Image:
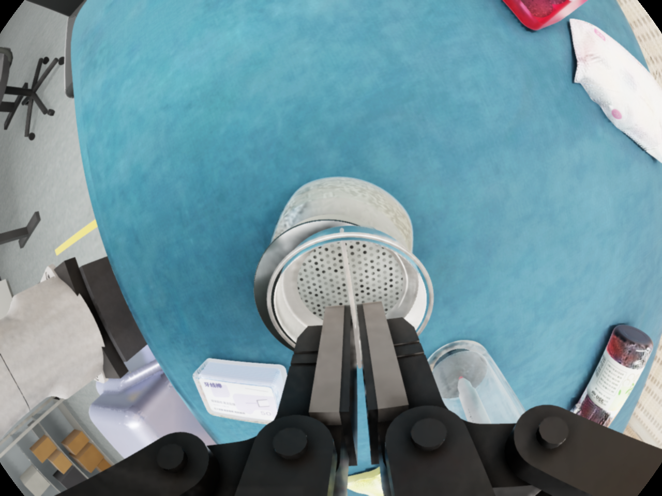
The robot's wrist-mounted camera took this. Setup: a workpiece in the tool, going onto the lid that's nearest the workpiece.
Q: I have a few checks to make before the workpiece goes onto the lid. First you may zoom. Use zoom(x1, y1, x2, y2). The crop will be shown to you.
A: zoom(130, 80, 500, 450)
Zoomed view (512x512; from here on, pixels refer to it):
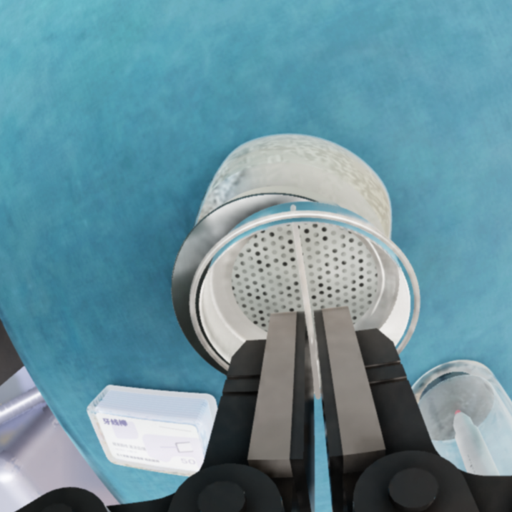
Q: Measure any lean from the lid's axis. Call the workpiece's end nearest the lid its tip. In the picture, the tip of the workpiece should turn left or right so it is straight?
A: right
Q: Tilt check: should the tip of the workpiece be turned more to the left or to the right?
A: right
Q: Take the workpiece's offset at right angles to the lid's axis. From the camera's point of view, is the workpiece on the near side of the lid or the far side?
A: The near side.
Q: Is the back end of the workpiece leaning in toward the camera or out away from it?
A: away
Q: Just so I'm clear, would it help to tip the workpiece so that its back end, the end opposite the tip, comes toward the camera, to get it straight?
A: Yes
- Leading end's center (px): (304, 285)
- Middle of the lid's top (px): (274, 302)
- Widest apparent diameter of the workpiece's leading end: 177 px
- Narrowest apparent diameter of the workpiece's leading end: 147 px
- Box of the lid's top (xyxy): [170, 192, 383, 389]
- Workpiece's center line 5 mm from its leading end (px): (304, 297)
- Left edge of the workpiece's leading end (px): (216, 272)
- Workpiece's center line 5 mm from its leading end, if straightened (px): (303, 293)
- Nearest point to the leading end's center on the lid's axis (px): (269, 322)
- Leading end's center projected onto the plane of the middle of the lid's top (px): (306, 269)
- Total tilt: 13°
